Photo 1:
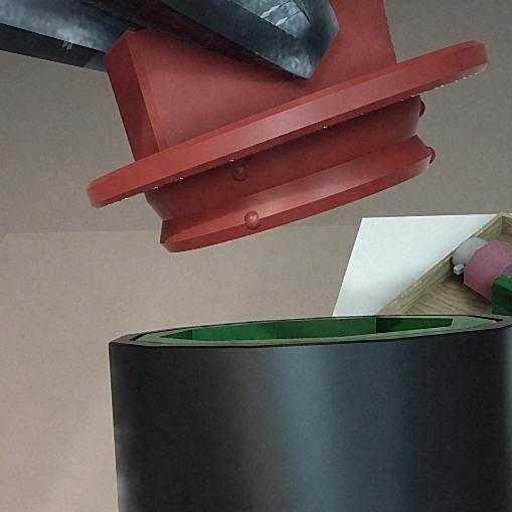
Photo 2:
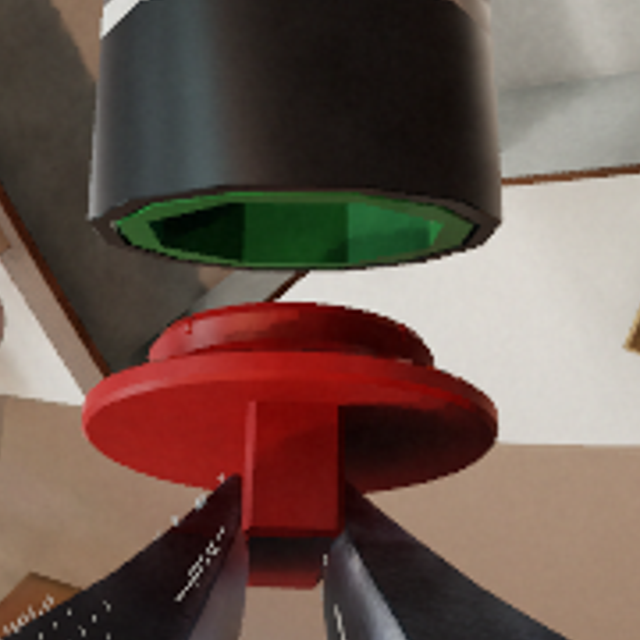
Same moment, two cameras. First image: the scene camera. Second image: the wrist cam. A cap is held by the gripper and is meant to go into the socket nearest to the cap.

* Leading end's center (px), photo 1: (290, 210)
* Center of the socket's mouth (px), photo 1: (302, 327)
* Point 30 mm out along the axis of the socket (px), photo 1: (298, 132)
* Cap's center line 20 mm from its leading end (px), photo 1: (255, 79)
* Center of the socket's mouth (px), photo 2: (295, 237)
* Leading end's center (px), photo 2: (291, 356)
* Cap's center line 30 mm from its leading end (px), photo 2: (285, 559)
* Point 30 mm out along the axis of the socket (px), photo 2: (292, 437)
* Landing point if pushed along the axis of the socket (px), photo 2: (293, 234)
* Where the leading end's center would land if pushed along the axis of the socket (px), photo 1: (293, 328)
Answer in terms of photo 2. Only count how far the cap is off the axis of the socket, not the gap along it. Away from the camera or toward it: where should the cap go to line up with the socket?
Away from it
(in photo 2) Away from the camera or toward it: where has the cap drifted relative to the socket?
Toward it
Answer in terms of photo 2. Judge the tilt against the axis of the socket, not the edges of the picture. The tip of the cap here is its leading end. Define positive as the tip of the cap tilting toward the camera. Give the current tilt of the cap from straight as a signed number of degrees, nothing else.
-15.9
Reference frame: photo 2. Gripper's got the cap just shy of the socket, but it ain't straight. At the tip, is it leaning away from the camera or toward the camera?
Away
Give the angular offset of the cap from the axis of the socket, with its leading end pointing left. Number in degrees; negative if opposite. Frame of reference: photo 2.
-0.6
